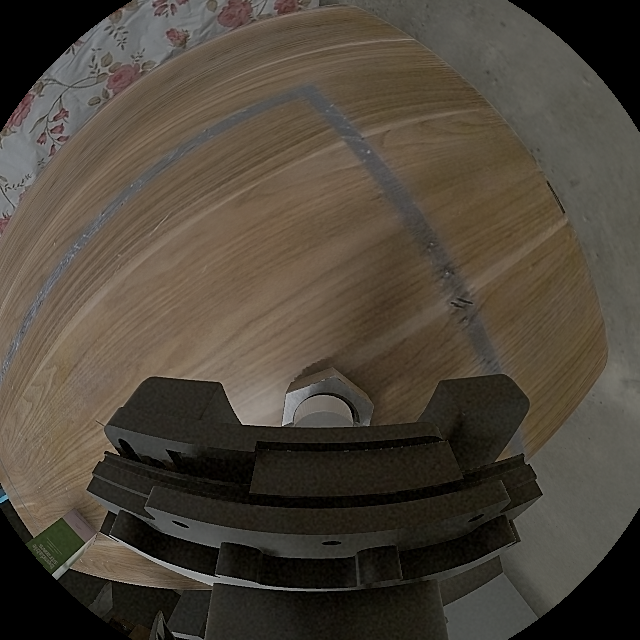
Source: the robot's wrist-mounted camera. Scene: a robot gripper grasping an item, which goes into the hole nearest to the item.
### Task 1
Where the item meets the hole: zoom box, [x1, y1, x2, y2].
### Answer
[260, 360, 380, 480]
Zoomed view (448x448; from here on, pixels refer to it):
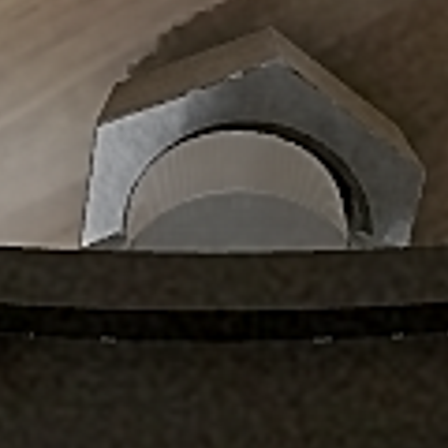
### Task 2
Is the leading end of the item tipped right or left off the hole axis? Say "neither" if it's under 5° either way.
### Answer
neither
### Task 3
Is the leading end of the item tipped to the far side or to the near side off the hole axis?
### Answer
Near side
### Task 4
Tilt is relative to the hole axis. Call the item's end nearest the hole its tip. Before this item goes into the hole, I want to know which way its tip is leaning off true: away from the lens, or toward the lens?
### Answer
Toward the lens
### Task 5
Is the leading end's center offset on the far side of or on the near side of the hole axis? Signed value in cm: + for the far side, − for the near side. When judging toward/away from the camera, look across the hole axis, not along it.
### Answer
-0.6
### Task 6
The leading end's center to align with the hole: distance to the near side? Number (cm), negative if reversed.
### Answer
-0.6
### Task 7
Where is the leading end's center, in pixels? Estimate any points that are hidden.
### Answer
(235, 221)
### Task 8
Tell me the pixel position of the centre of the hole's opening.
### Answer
(246, 239)
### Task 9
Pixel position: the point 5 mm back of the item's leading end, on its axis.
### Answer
(236, 238)
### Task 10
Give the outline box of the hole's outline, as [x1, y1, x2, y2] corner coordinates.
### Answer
[132, 132, 361, 337]
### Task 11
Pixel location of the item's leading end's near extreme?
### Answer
(231, 130)
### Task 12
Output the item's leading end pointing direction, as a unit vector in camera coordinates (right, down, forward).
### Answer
[-0.01, -0.22, 0.98]
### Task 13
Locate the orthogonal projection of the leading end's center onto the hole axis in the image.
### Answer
(247, 251)
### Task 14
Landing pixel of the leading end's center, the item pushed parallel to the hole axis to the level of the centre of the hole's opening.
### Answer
(235, 210)
